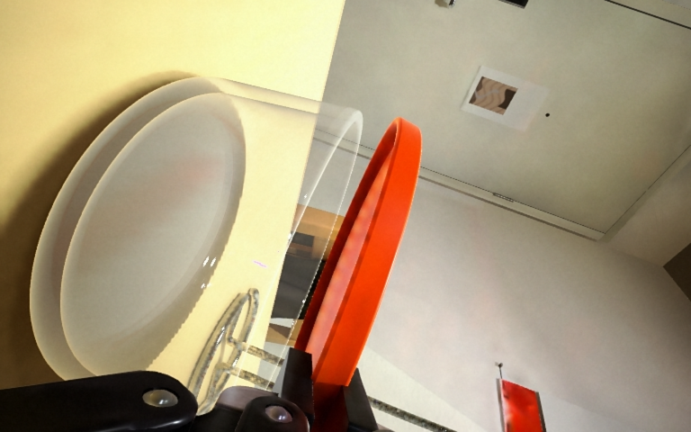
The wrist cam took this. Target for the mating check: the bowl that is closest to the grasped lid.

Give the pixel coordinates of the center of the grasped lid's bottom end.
[328, 277]
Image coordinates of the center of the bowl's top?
[305, 274]
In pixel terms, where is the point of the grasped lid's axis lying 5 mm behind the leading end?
[337, 281]
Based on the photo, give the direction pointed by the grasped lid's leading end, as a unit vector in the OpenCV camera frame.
[-0.93, -0.38, -0.05]
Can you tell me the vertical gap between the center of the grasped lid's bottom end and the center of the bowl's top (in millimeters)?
10.1 mm
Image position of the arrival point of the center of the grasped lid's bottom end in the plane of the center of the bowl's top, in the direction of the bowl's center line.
[308, 269]
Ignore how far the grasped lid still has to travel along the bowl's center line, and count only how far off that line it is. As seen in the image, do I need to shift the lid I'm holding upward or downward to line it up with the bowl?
downward
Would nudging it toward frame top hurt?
Yes
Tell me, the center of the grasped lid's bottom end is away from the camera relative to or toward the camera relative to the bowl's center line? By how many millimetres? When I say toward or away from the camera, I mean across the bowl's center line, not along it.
Unclear from this view: probably between 4.0 mm toward and 17.0 mm away. A closer look or another angle would help.
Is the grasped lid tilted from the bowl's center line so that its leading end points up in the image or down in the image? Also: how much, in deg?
0°
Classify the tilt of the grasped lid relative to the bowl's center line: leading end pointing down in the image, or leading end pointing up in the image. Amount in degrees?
0°
